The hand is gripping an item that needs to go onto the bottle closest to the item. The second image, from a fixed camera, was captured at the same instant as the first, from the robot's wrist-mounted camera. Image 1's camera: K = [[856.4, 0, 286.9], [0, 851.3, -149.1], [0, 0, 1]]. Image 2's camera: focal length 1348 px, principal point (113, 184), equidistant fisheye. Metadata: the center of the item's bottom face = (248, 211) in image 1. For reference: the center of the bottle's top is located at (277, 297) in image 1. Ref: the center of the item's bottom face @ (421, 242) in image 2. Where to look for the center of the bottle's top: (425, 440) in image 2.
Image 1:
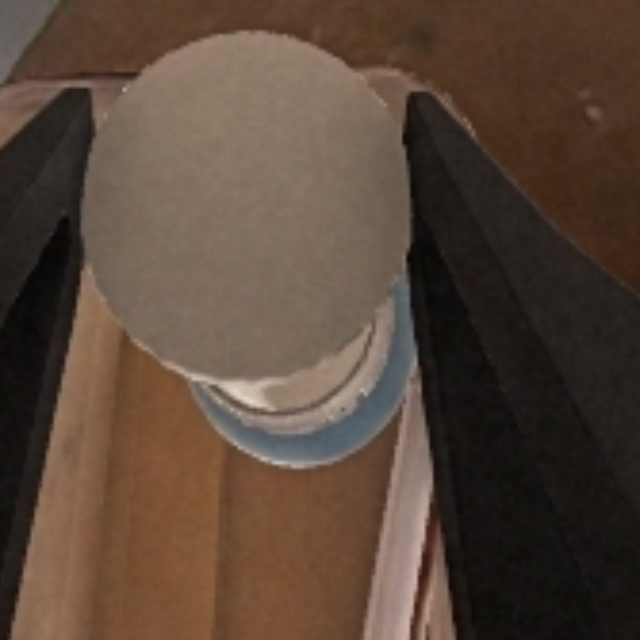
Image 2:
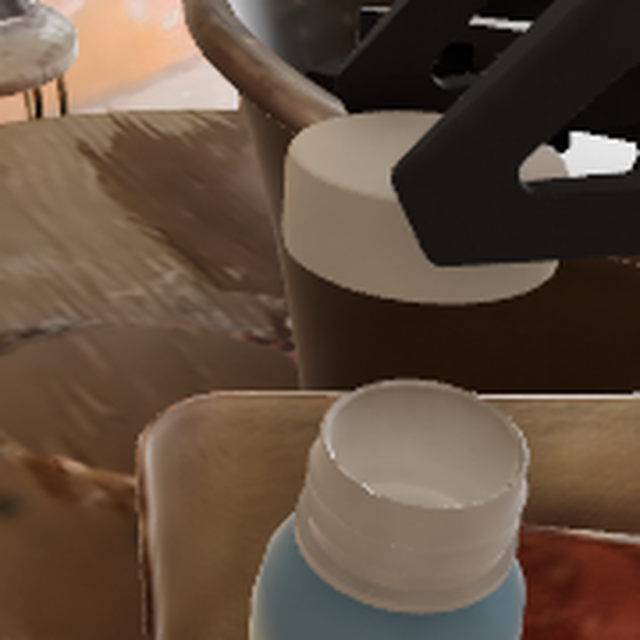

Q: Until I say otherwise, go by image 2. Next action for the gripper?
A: Swing the item's back end 3.5° right and 6.6° closer to the camera, pivoting on its leading end. Shift the item 6.3 mm right and 2.2 mm farther from the camera. Then guide it straight on.
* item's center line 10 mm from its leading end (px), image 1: (247, 193)
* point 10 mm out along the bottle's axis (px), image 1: (271, 290)
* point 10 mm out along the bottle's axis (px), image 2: (435, 391)
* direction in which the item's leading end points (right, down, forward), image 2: [-0.01, 0.93, 0.36]
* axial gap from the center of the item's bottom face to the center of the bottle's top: 37.3 mm
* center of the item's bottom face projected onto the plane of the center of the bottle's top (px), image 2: (386, 441)
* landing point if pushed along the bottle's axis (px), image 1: (277, 254)
